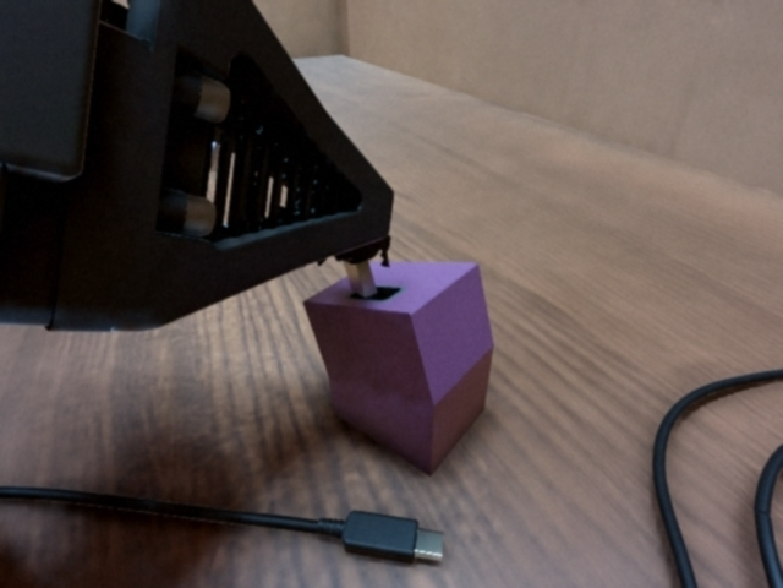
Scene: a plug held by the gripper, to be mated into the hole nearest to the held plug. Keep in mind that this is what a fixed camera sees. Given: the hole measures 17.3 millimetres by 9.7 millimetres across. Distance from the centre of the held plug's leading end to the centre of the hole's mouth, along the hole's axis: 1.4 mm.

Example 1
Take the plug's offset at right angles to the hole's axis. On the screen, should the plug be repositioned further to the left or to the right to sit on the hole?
It should be repositioned further to the right.

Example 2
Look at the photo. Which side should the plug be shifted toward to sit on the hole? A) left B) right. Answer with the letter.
B

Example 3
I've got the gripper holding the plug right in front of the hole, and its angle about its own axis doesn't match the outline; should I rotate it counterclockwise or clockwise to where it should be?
Rotate it 22° counterclockwise.

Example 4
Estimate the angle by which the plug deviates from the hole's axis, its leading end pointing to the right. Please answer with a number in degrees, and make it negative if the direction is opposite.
0

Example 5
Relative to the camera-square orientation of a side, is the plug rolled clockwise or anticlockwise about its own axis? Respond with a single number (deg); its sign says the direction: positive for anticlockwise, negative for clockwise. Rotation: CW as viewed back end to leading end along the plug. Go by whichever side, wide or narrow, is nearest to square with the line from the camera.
18

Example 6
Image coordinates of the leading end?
(364, 291)

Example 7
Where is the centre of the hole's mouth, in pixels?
(374, 292)

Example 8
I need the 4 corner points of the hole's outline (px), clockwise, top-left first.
(346, 297), (366, 285), (404, 288), (384, 301)

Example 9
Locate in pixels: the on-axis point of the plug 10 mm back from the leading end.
(355, 262)

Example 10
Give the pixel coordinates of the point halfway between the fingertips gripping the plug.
(362, 213)

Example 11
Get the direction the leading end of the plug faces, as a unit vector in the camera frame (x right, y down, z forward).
[0.25, 0.91, 0.34]

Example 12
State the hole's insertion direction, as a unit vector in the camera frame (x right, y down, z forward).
[0.25, 0.91, 0.35]

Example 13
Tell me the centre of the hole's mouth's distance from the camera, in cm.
14.6 cm

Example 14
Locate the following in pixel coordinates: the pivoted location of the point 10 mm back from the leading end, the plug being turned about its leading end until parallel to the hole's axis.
(355, 262)

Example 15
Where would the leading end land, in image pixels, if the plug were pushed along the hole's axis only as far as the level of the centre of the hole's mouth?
(365, 294)
